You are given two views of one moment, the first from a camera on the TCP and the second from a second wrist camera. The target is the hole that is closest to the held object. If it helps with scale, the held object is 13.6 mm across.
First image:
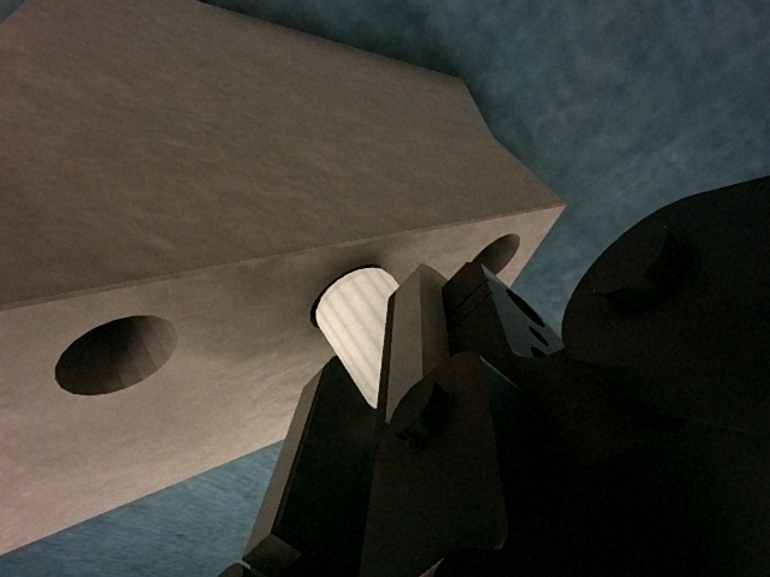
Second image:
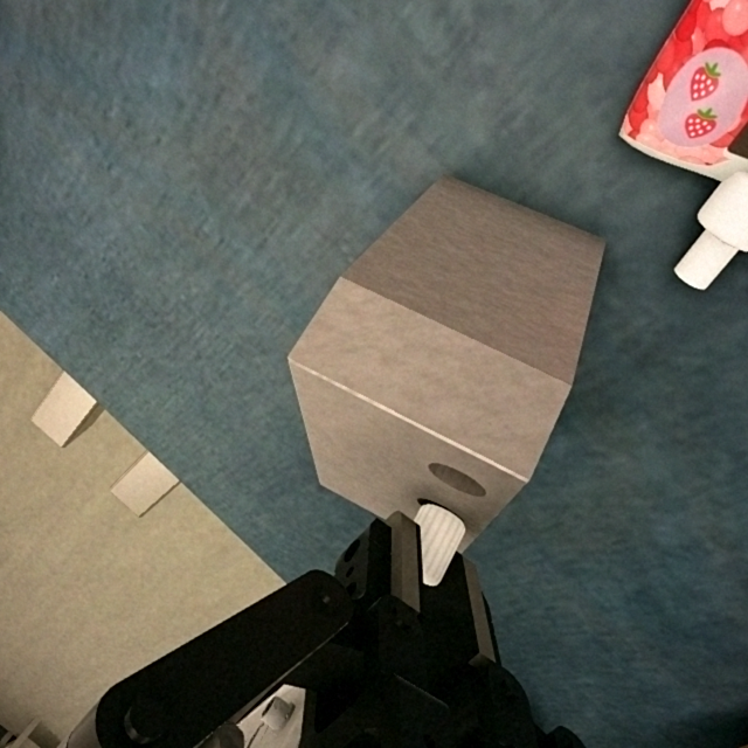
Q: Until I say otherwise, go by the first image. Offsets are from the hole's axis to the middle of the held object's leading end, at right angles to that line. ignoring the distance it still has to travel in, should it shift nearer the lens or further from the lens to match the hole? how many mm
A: further from the lens, 1.6 mm

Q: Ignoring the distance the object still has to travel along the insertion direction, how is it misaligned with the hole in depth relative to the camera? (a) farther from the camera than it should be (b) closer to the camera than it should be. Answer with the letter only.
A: b

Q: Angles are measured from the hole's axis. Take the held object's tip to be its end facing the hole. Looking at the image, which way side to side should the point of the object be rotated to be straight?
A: Left

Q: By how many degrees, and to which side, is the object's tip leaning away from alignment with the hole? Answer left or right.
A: 2 degrees, right

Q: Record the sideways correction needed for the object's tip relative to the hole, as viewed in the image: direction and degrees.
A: Left, 2°
